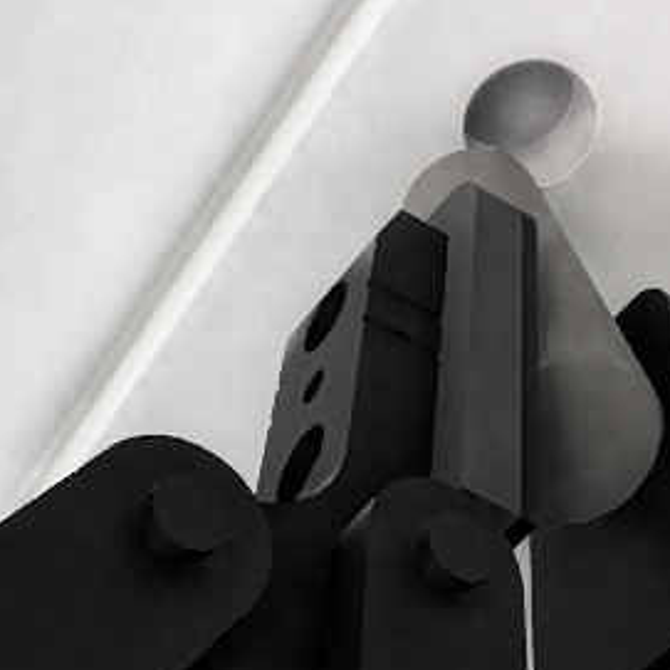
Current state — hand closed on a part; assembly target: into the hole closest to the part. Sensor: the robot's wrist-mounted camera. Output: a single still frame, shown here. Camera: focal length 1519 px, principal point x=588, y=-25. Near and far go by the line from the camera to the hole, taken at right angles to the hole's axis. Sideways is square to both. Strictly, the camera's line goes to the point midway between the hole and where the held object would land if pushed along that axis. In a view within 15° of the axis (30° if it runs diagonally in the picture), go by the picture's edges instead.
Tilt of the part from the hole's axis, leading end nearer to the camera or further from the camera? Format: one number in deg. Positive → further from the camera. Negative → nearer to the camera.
1
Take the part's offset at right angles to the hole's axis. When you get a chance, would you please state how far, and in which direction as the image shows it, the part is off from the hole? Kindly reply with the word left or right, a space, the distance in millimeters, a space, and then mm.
left 11 mm
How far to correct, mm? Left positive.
-11 mm
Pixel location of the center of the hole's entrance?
x=531, y=125
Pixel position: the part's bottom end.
x=471, y=214
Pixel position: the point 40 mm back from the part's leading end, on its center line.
x=547, y=388
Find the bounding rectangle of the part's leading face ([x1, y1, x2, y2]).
[400, 147, 541, 280]
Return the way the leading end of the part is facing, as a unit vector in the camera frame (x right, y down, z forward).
[-0.24, -0.23, 0.94]
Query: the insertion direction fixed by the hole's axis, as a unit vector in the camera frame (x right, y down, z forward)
[-0.23, -0.26, 0.94]
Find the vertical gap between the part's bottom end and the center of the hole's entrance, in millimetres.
17 mm
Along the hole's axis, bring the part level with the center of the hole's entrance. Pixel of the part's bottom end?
x=449, y=157
